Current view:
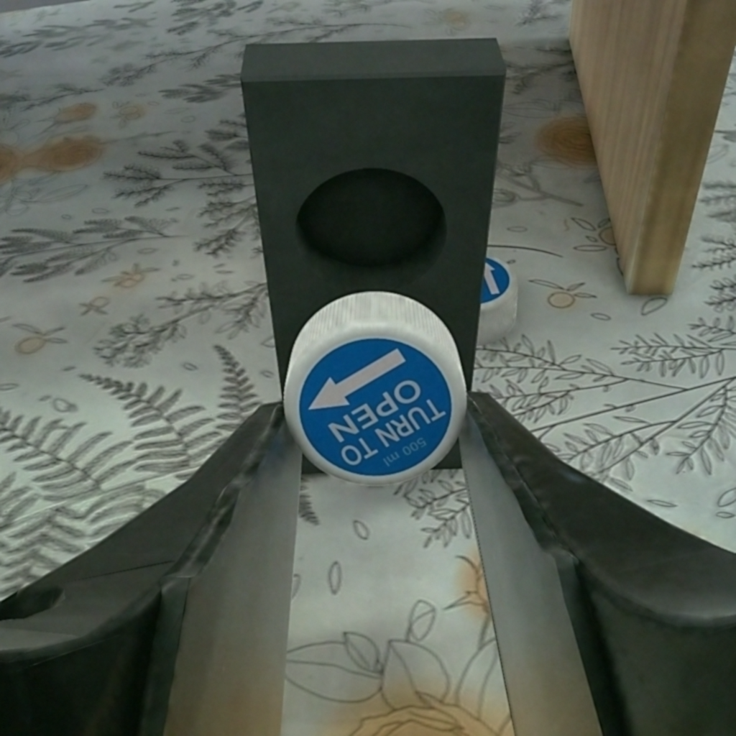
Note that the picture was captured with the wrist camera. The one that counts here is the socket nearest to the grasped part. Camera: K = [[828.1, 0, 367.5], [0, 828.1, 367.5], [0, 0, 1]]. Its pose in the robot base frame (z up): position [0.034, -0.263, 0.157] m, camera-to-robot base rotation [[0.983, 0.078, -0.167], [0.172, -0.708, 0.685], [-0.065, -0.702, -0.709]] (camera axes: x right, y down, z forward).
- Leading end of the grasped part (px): (374, 371)
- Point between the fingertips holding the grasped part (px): (374, 367)
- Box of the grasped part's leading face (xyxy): [290, 290, 459, 446]
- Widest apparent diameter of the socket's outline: 152 px
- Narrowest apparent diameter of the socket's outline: 124 px
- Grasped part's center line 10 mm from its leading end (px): (375, 395)
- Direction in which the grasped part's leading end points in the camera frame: [0.00, -0.39, 0.92]
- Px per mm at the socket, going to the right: 4.8
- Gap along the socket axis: 37 mm
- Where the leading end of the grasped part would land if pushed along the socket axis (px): (368, 245)
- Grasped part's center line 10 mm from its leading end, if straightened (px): (376, 413)
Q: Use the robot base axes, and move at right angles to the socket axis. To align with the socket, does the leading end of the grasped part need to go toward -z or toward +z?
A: +z
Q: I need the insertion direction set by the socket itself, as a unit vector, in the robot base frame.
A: [-0.20, 0.98, 0.00]
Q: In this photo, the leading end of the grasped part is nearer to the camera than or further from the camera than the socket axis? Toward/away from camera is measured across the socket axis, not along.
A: Further
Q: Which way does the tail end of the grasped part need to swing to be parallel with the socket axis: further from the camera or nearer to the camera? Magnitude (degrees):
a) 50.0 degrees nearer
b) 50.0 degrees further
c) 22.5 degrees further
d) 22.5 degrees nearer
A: c
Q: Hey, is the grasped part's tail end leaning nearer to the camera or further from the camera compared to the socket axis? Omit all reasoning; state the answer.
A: Nearer
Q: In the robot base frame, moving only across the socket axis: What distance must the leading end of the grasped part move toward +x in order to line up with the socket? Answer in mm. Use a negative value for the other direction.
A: +1
